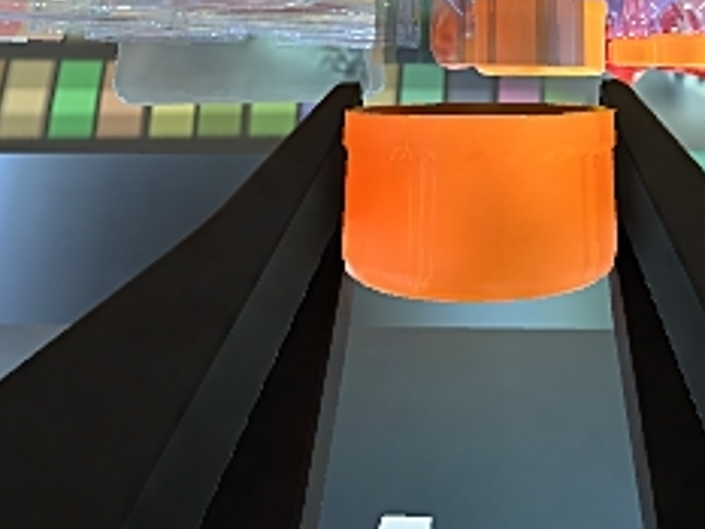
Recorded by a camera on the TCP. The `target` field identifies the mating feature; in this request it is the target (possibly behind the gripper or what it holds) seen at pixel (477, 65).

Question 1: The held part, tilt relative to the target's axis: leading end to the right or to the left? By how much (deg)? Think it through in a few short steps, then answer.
Leading end at (480, 108)
10 mm back along its center line: (480, 206)
If it were straight, that would be at (478, 206)
The difference has a component of 1.4 px to the right
At about 8.84 px/mm, that's 1.4 / 8.84 = 0.2 mm
Its rear end leans asin(0.2 / 10) = 1° that way, so its leading end points to the left
Answer: left, 1 degree
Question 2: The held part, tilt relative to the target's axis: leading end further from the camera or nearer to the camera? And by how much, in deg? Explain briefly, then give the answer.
Leading end at (480, 108)
10 mm back along its center line: (480, 206)
If it were straight, that would be at (478, 206)
The difference has a component of 0.0 px further from the camera
At about 1.39 px/mm, that's 0.0 / 1.39 = 0.0 mm
Its rear end leans asin(0.0 / 10) = 0° that way
Answer: 0 degrees
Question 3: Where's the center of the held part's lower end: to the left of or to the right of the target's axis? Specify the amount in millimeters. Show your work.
Leading end at (480, 108), target at (477, 65)
Gap along the axis ≈ 4.7 mm
Pushed straight on, it lands at (481, 65)
Its miss has a component of 4.0 px to the right
Scale that way ≈ 8.26 px/mm
Offset = 4.0 / 8.26 = 0.5 mm
Answer: right, 0.5 mm
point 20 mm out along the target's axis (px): (473, 256)
